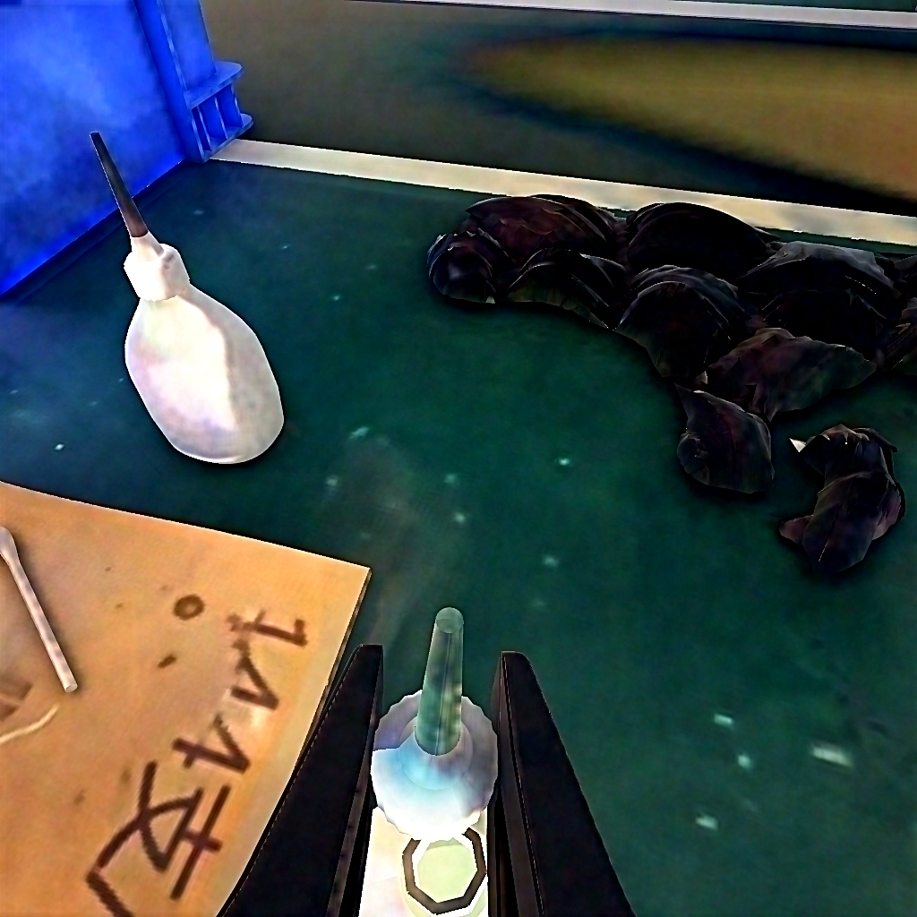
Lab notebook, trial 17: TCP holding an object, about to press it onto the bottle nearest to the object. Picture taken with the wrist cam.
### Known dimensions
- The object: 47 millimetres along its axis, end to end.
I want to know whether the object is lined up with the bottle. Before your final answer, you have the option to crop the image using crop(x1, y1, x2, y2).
crop(260, 567, 610, 917)
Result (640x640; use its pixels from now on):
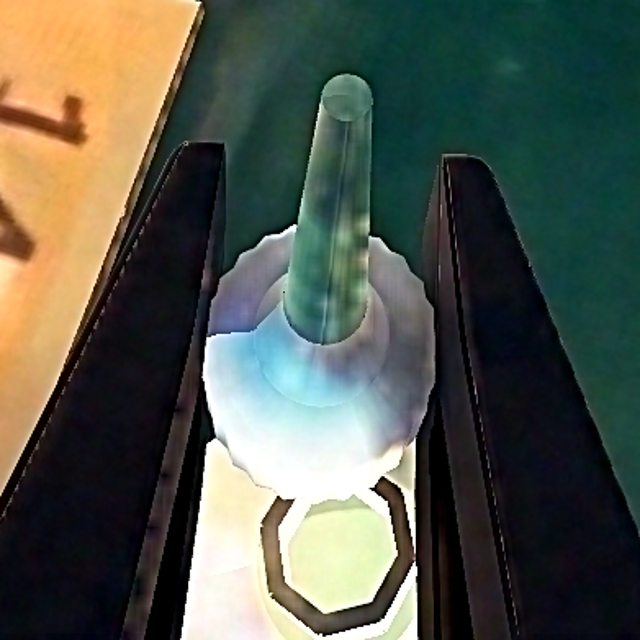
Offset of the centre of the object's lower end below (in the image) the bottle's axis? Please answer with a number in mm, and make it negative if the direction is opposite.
-8.2
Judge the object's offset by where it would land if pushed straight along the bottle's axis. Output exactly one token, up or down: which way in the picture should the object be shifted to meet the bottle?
down
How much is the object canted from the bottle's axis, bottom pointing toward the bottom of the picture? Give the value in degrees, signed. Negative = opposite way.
-0.8
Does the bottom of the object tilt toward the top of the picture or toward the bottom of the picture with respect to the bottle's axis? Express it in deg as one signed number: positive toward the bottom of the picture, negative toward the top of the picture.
-0.8
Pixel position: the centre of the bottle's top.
(336, 541)
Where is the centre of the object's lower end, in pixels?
(316, 378)
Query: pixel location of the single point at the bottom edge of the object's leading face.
(313, 505)
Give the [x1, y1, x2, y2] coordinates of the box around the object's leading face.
[205, 264, 427, 505]
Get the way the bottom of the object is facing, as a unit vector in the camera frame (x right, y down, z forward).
[-0.06, 0.63, 0.77]
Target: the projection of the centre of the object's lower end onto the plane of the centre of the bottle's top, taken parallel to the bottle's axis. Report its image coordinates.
(328, 426)
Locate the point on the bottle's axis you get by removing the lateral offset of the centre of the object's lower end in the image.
(325, 506)
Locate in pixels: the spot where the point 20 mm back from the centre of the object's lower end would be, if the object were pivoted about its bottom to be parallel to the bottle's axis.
(294, 286)
